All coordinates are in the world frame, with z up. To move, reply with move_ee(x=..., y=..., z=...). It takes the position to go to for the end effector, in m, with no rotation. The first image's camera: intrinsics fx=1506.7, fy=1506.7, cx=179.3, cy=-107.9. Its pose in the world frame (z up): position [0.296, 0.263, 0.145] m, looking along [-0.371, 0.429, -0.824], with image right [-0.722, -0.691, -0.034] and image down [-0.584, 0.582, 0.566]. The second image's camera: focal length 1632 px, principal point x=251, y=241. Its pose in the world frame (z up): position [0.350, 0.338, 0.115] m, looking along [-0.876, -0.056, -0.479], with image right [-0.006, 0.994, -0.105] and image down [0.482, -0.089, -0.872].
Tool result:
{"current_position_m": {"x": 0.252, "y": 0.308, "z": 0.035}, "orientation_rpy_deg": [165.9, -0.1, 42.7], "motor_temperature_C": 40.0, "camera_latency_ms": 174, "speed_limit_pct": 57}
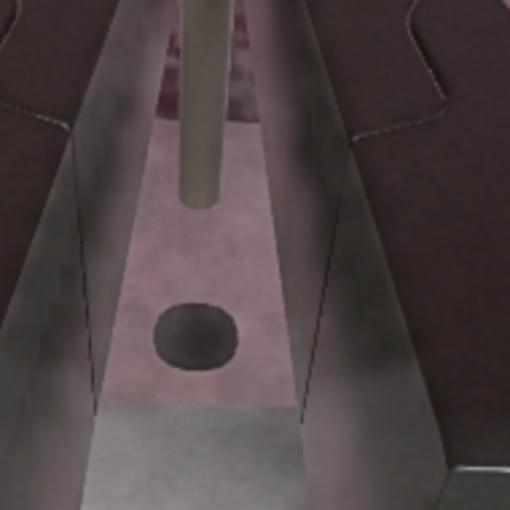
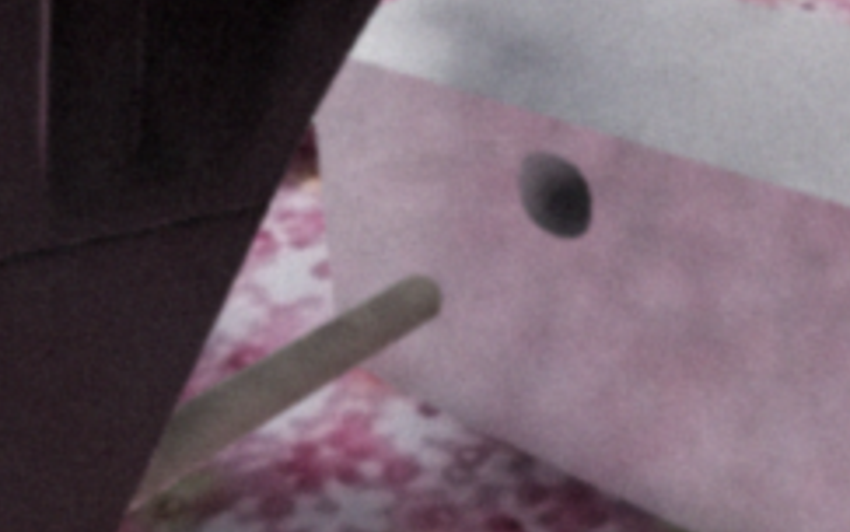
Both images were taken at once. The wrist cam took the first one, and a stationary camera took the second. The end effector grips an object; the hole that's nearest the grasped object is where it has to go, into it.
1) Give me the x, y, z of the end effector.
{"x": 0.252, "y": 0.308, "z": 0.035}
